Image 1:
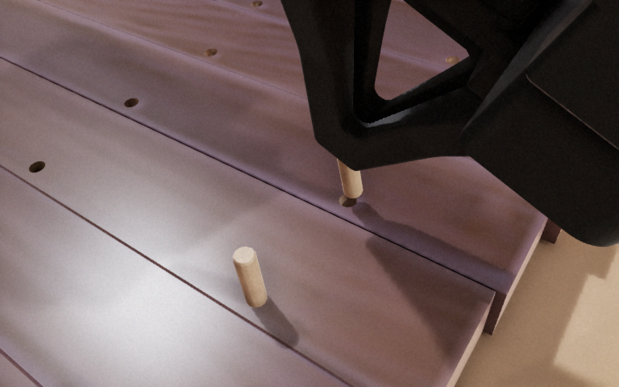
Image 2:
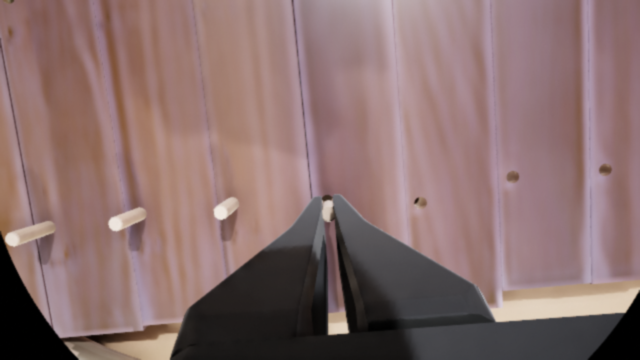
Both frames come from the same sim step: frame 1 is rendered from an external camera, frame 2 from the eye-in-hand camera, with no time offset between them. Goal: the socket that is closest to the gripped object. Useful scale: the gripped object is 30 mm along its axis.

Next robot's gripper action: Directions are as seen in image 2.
Swing the gripped object's tail end 6° down in the image, pivoting on its leading end. Move the gripped object 1.7 mm up in the image. Then guide it straight in.
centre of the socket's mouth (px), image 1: (348, 200)
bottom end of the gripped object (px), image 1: (353, 192)
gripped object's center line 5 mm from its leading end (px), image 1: (351, 180)
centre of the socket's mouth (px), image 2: (327, 201)
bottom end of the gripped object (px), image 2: (328, 206)
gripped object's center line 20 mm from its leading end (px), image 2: (328, 211)
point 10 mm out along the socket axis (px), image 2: (327, 205)
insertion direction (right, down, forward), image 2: [0.00, -0.11, 0.99]
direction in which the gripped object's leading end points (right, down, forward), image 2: [0.03, 0.00, 1.00]
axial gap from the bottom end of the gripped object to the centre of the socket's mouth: 4.2 mm
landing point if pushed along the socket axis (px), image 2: (328, 204)
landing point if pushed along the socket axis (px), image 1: (353, 202)
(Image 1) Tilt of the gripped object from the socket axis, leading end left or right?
right
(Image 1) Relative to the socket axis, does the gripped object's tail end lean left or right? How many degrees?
6° left
